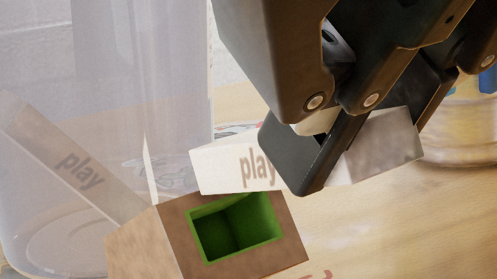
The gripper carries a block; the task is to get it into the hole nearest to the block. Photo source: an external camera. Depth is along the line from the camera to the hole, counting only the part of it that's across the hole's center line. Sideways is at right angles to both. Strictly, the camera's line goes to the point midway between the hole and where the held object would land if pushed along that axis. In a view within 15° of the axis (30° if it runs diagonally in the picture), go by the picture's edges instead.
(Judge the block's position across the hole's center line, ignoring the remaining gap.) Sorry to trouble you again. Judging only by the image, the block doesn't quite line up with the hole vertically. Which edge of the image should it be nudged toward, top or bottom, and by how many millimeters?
Bottom, 17 mm

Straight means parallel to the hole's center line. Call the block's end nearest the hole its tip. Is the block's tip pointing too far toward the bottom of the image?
No

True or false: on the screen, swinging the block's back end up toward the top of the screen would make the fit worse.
False

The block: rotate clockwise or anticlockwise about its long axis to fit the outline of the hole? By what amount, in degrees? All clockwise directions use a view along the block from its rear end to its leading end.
1 deg clockwise

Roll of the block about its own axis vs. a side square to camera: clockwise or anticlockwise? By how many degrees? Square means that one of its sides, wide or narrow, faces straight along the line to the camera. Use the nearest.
11 deg anticlockwise

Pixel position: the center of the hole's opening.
(234, 224)

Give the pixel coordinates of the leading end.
(227, 161)

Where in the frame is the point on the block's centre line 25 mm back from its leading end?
(272, 156)

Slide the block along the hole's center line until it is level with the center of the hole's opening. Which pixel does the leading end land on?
(221, 165)
